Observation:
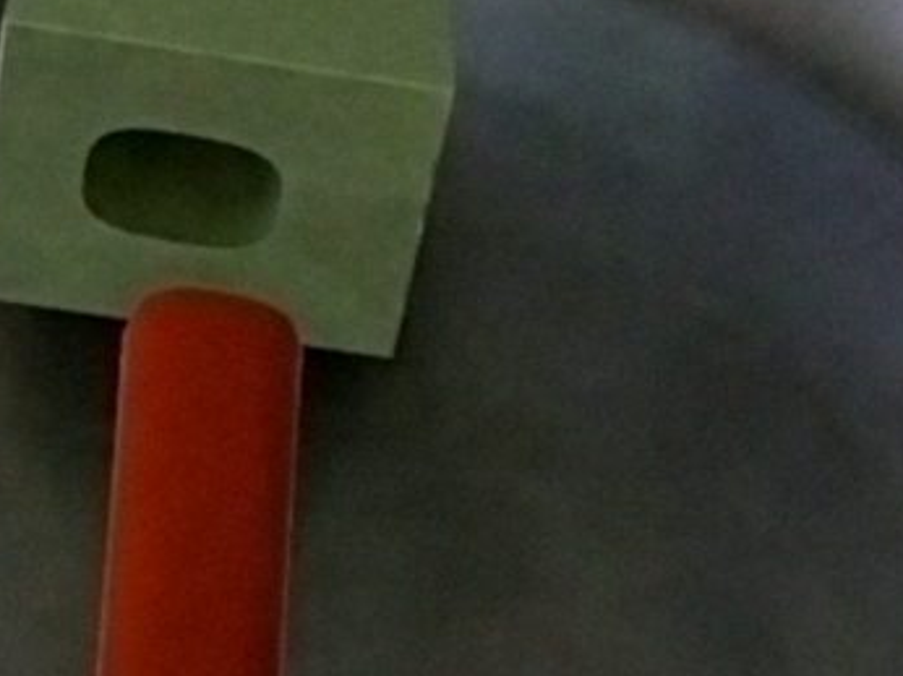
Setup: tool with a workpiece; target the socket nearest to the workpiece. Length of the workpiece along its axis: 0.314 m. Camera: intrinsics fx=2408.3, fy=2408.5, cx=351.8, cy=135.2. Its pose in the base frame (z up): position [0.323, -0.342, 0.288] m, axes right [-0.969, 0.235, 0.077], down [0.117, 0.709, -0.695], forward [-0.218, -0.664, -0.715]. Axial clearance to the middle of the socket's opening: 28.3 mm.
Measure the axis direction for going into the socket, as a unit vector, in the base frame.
[-0.25, -0.93, -0.27]
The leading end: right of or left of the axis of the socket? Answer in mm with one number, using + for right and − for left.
4
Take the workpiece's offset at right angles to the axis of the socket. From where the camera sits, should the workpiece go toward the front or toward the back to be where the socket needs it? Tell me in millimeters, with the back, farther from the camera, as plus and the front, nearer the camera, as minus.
+5 mm
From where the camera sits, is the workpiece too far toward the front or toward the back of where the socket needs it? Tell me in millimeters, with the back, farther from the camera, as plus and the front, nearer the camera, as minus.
-5 mm
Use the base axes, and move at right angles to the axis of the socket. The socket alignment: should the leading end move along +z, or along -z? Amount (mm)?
-z, 5 mm
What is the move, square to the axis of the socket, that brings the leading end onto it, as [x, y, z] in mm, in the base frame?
[4.8, 0.2, -5.0]
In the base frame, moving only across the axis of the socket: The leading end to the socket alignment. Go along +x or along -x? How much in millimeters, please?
+x, 5 mm
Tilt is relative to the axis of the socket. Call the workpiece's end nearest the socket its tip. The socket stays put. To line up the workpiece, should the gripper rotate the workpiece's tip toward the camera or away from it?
Rotate the tip 11° away from the camera.
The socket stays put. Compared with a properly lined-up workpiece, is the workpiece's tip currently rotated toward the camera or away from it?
The tip is rotated 11° toward the camera.
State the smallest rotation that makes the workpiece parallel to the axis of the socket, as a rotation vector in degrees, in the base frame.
[10, -3, 0]
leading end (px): [215, 303]
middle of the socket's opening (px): [182, 189]
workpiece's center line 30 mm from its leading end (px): [196, 556]
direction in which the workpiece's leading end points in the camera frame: [0.01, -0.66, 0.76]
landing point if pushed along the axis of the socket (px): [228, 149]
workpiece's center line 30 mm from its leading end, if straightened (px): [198, 508]
